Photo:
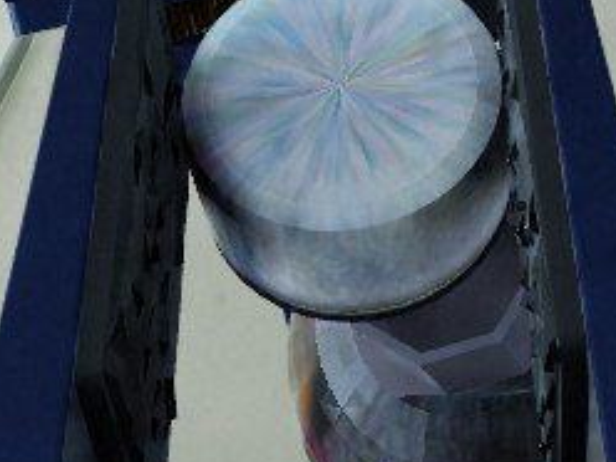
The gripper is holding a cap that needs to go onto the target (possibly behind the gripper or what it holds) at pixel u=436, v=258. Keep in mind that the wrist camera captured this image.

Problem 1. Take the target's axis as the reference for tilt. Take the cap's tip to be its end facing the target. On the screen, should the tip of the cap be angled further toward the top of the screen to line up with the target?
Yes
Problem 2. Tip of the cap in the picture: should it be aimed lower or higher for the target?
higher
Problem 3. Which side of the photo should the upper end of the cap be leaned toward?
The left.
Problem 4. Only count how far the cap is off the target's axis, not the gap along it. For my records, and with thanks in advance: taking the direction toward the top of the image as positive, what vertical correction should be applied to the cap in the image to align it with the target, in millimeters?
+2.7 mm
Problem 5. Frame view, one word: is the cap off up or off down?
down
